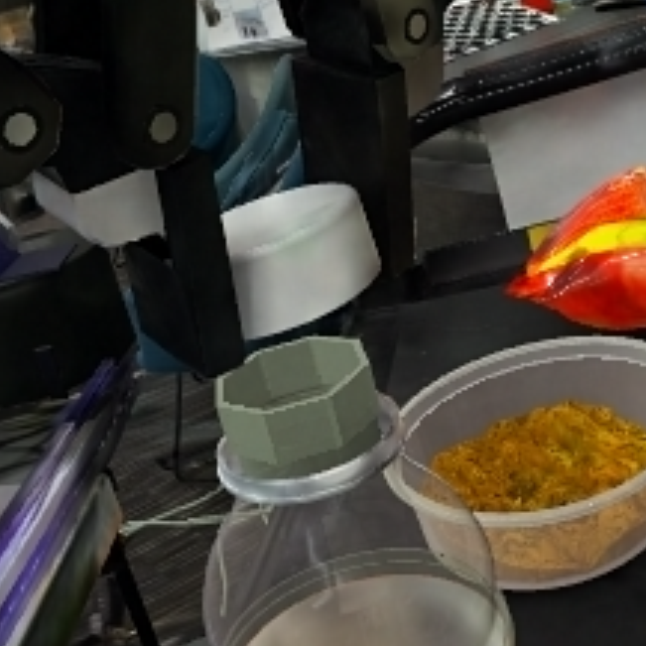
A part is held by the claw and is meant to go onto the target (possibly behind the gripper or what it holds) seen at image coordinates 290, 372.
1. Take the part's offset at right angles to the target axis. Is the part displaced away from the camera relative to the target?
No
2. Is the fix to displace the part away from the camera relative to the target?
Yes
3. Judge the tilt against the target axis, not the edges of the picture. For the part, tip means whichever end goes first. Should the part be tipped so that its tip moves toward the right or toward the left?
Its tip should move toward the left.
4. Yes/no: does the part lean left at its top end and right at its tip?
yes
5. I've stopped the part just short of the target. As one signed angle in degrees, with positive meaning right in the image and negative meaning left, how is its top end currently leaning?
-4°
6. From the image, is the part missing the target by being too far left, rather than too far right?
No
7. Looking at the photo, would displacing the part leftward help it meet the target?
Yes
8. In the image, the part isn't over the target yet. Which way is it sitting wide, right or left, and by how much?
Right, 2 mm
